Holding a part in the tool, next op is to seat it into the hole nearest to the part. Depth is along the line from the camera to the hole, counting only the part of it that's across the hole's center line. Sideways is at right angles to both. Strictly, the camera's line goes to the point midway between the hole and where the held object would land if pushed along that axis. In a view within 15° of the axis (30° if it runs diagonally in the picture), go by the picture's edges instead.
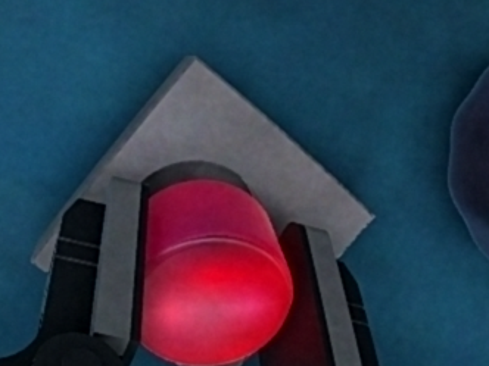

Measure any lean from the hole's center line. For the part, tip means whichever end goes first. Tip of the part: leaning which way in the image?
Right
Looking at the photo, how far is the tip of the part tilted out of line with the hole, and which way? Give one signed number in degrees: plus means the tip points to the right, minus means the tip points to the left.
7°
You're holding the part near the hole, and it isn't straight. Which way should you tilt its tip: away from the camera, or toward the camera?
away
